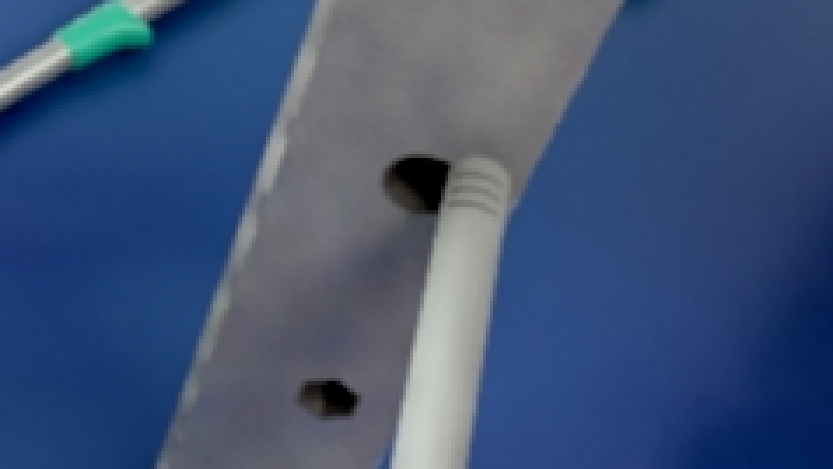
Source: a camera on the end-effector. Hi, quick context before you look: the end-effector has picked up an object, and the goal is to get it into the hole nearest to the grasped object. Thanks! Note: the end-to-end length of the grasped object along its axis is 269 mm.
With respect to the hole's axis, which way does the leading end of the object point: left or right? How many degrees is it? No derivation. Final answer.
1° right
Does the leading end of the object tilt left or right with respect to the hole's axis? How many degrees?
1° right
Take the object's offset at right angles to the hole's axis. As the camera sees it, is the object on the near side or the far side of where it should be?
the near side
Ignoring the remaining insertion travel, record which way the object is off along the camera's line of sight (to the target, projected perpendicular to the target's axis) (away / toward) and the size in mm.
Toward, 6 mm
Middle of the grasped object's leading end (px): (481, 171)
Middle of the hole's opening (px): (427, 185)
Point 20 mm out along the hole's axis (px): (411, 294)
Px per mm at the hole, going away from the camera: 5.7
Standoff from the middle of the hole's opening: 3 mm
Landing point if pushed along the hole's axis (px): (482, 156)
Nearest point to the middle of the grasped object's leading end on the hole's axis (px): (424, 199)
